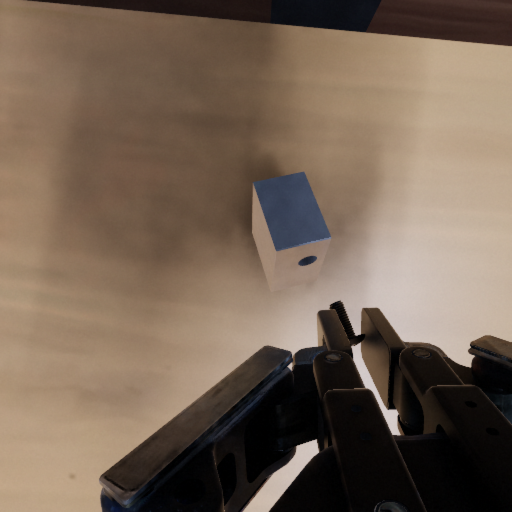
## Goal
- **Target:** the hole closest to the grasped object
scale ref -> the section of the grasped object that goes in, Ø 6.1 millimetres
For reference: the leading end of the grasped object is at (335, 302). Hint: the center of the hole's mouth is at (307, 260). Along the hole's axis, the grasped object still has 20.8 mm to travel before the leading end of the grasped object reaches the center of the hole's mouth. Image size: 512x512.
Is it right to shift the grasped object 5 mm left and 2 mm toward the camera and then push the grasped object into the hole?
No. Tilt the grasped object's tail end 9 degrees toward the camera, pivoting on its leading end. Then make that move, and slide it straight in.
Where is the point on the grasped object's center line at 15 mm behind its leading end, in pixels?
(348, 338)
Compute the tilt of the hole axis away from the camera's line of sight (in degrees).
66 degrees
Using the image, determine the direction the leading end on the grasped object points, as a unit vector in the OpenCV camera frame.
[-0.30, -0.90, 0.31]
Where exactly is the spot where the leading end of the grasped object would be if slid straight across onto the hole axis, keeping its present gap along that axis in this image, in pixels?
(323, 304)
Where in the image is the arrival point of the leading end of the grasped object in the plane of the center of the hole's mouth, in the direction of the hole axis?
(318, 259)
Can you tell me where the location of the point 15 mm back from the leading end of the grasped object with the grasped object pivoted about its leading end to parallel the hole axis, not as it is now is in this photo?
(348, 337)
